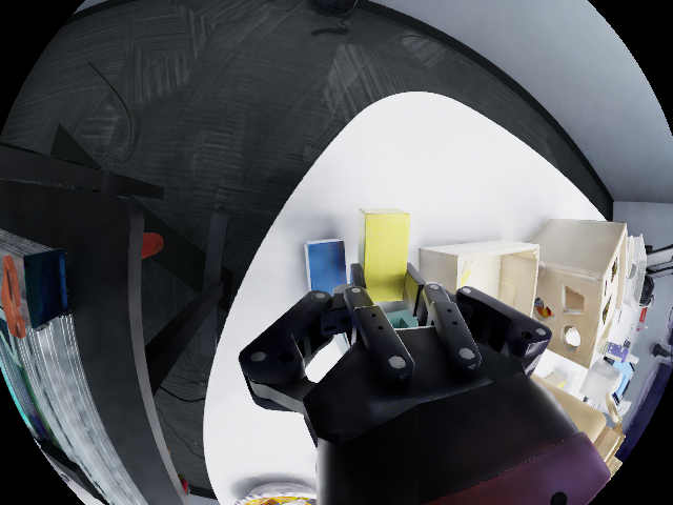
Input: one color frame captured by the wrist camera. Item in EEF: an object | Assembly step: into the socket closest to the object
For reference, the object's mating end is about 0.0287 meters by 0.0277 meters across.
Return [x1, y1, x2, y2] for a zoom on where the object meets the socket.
[230, 190, 460, 420]
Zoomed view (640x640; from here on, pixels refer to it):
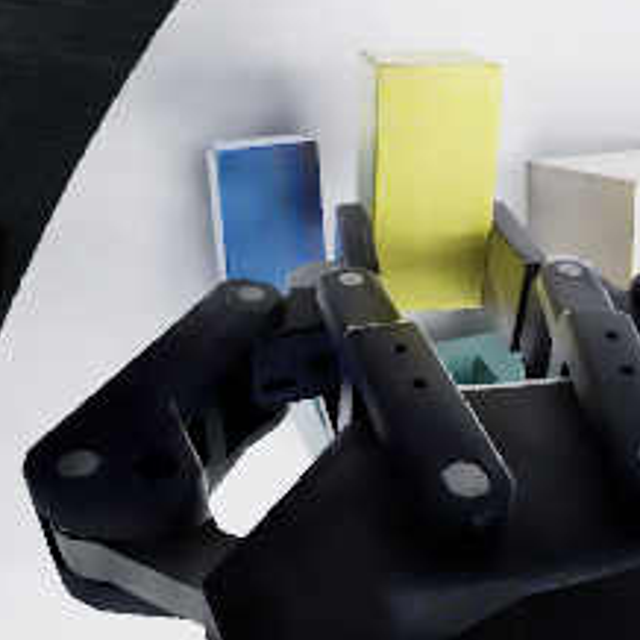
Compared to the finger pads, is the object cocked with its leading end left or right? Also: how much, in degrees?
0°
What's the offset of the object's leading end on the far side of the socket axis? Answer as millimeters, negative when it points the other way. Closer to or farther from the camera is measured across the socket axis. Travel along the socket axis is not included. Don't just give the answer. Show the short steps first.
Leading end at x=415, y=286, socket at x=452, y=390
Gap along the axis ≈ 36.2 mm
Pushed straight in, it lands at x=406, y=395
Its miss has a component of 8.7 px to the near side
Scale that way ≈ 2.16 px/mm
Offset = 8.7 / 2.16 = 4.0 mm
Final answer: -4.0
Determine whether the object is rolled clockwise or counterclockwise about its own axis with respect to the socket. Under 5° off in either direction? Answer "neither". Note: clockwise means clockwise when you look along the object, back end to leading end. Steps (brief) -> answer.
Across its leading end, its midline runs from x=360, y=289 to x=467, y=284
Matched to the socket, that would run from x=362, y=294 to x=464, y=279
So it's rolled about 10° clockwise
Final answer: Clockwise
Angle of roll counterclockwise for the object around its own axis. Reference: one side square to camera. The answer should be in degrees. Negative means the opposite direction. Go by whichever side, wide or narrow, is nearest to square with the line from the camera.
14
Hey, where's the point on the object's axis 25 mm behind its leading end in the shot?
x=420, y=195
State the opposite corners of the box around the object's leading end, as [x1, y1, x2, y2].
[353, 262, 483, 315]
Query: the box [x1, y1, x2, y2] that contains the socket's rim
[386, 352, 522, 434]
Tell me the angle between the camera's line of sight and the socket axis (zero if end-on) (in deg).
52
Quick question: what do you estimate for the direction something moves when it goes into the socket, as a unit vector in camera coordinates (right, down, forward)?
[0.02, 0.93, 0.35]
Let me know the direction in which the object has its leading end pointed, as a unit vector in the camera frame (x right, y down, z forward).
[0.01, 0.96, 0.30]
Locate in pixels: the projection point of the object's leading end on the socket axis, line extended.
x=465, y=283
